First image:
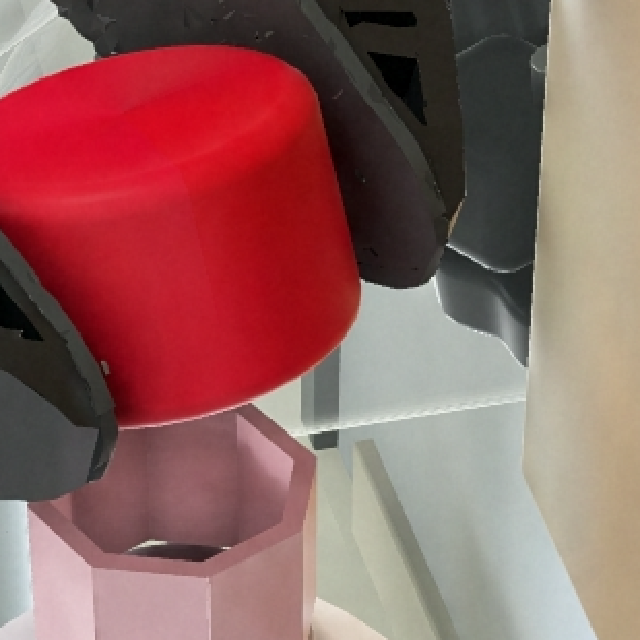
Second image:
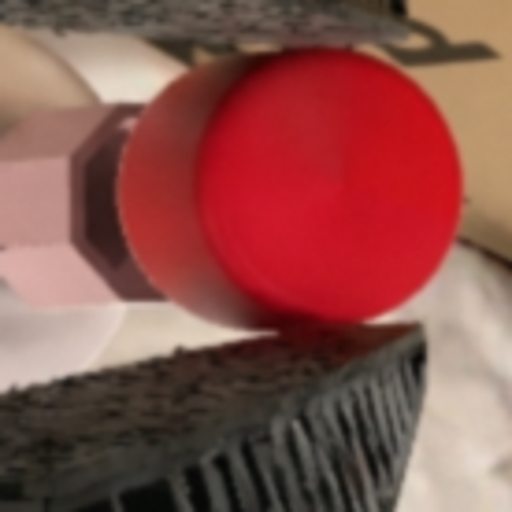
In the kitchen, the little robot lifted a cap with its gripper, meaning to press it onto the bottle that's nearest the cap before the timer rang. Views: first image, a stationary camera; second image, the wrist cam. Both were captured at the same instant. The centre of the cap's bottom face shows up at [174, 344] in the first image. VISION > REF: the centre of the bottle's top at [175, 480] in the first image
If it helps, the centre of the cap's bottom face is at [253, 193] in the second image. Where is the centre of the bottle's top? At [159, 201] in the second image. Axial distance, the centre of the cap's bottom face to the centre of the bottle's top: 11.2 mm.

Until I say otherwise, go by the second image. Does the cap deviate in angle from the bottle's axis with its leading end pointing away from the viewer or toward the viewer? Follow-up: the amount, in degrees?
Away, 15.6°
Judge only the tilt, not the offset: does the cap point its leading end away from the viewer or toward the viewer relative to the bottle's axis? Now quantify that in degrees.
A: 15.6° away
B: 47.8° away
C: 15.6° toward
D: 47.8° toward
A
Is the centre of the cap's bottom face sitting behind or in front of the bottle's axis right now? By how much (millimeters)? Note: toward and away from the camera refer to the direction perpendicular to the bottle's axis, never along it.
Behind, 0.3 mm
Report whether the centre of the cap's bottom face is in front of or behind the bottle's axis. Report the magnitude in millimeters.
Behind, 0.3 mm
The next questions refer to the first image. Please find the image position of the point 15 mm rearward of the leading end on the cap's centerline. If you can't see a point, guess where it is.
[123, 122]
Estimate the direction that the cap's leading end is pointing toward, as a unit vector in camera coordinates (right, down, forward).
[0.22, 0.88, 0.42]
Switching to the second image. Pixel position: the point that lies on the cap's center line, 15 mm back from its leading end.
[340, 185]
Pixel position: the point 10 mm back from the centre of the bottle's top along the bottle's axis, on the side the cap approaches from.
[240, 195]
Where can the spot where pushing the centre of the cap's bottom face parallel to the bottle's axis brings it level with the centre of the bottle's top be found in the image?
[161, 200]
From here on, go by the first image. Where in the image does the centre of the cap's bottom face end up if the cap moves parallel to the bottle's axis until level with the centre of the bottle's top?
[179, 482]
